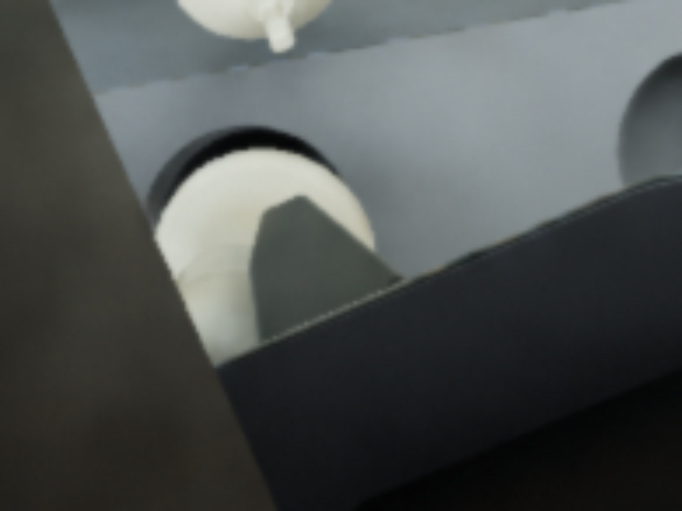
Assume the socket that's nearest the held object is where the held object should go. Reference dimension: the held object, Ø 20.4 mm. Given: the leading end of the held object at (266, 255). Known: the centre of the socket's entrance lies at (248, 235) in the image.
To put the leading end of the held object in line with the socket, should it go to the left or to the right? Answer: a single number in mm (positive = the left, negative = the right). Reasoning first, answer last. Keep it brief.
Leading end at (266, 255), socket at (248, 235)
Gap along the axis ≈ 7.6 mm
Pushed straight in, it lands at (270, 251)
Its miss has a component of 22.2 px to the right
Scale that way ≈ 10.27 px/mm
Offset = 22.2 / 10.27 = 2.2 mm
Answer: +2.2
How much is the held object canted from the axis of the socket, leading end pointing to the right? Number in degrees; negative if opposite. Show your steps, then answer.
Leading end at (266, 255)
30 mm back along its center line: (223, 355)
If it were straight, that would be at (246, 271)
The difference has a component of 23.1 px to the left
At about 12.82 px/mm, that's 23.1 / 12.82 = 1.8 mm
Its tail end leans asin(1.8 / 30) = 3° that way, so its leading end points to the right
Answer: +3
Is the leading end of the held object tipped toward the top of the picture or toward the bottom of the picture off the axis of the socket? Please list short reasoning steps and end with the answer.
Leading end at (266, 255)
30 mm back along its center line: (223, 355)
If it were straight, that would be at (246, 271)
The difference has a component of 84.9 px toward the bottom of the picture
At about 13.09 px/mm, that's 84.9 / 13.09 = 6.5 mm
Its tail end leans asin(6.5 / 30) = 13° that way, so its leading end points toward the top of the picture
Answer: Up
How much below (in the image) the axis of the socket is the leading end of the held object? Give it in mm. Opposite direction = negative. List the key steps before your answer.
Leading end at (266, 255), socket at (248, 235)
Gap along the axis ≈ 7.6 mm
Pushed straight in, it lands at (270, 251)
Its miss has a component of 16.2 px toward the bottom of the picture
Scale that way ≈ 10.43 px/mm
Offset = 16.2 / 10.43 = 1.6 mm
Answer: +1.6
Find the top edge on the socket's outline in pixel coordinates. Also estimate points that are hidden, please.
(248, 125)
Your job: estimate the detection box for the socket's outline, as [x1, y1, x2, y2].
[140, 126, 357, 346]
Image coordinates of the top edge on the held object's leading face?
(263, 146)
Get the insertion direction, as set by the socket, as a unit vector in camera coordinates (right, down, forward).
[0.07, 0.13, 0.99]
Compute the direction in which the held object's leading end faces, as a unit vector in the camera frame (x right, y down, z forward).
[0.12, -0.09, 0.99]
